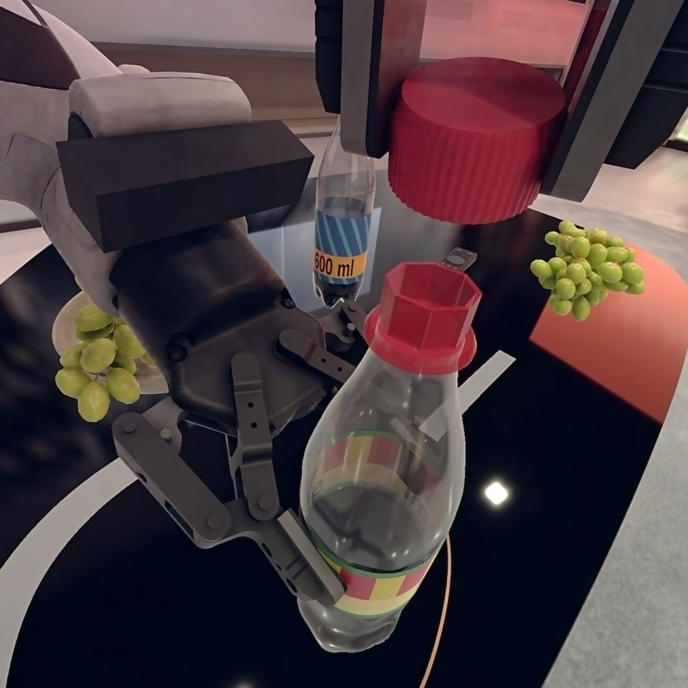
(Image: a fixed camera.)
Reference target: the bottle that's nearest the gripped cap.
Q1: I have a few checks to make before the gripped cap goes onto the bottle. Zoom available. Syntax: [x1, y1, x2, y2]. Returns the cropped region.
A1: [260, 0, 660, 400]
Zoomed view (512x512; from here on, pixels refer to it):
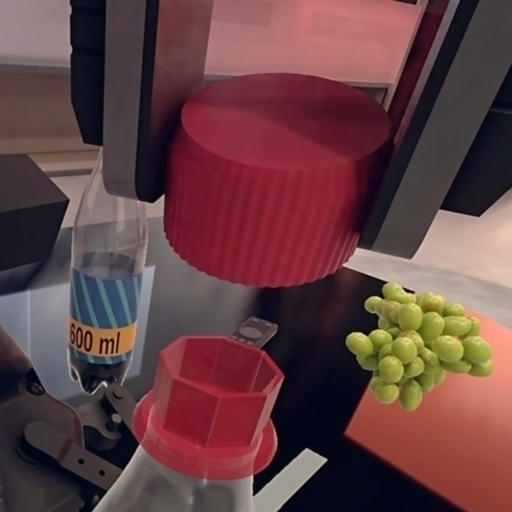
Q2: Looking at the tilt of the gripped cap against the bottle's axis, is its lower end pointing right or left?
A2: Right
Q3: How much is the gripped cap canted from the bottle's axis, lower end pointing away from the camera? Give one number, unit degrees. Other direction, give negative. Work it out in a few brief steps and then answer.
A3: If it were straight, the gripped cap would be seen about 75° from end-on
It's seen about 58° from end-on
Its top leans 75 - 58 = 17° toward the camera, so its lower end points away from the camera
Final answer: 17
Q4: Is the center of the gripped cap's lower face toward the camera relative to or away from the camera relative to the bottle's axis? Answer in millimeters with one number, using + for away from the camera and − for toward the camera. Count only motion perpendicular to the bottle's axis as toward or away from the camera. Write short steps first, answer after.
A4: Lower end at (258, 224), bottle at (221, 363)
Gap along the axis ≈ 28.2 mm
Pushed straight on, it lands at (218, 375)
Its miss has a component of 11.9 px toward the camera
Scale that way ≈ 2.53 px/mm
Offset = 11.9 / 2.53 = 4.7 mm
Final answer: -4.7
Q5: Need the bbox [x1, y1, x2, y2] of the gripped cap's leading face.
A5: [163, 174, 358, 287]
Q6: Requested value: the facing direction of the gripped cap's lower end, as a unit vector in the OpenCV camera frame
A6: [0.04, 0.56, 0.83]
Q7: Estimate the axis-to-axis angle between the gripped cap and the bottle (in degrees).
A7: 18°
